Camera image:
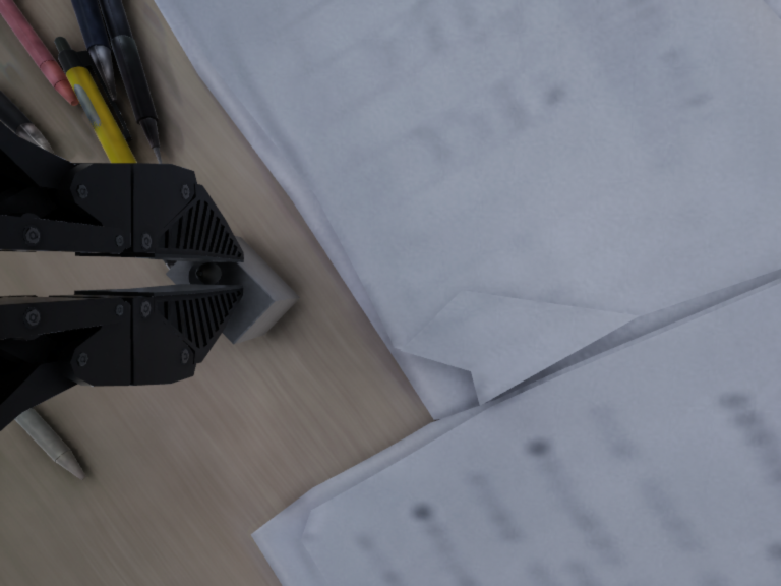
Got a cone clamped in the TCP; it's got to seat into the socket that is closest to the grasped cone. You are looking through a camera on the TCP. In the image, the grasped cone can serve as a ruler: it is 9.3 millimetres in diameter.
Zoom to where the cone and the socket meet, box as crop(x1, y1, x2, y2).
crop(150, 210, 270, 330)
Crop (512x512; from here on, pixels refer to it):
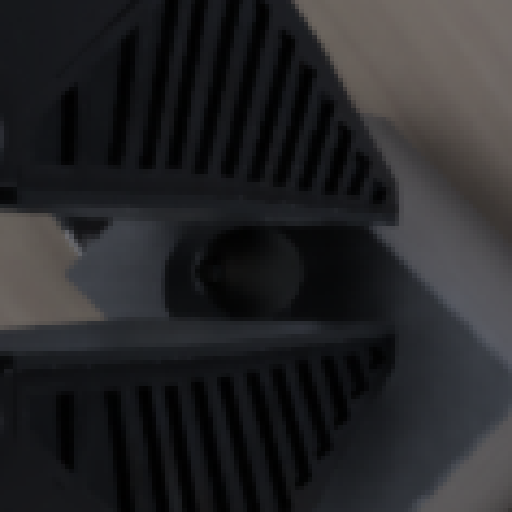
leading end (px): (254, 271)
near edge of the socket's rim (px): (294, 287)
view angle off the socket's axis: 27°
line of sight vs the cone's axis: 11°
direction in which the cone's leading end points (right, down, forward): [-0.17, -0.04, 0.98]
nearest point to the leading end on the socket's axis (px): (220, 286)
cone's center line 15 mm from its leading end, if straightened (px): (175, 269)
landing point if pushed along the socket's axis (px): (262, 271)
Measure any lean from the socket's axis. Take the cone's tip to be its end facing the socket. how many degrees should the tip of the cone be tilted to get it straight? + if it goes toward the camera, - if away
+16°
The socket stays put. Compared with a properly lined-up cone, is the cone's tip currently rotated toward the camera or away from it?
The tip is rotated 16° away from the camera.
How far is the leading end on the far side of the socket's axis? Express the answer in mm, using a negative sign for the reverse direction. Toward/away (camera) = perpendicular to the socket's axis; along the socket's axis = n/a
-3.6
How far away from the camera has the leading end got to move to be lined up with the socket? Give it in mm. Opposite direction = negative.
+3.6
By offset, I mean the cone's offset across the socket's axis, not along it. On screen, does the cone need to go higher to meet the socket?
No
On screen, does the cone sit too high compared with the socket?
Yes
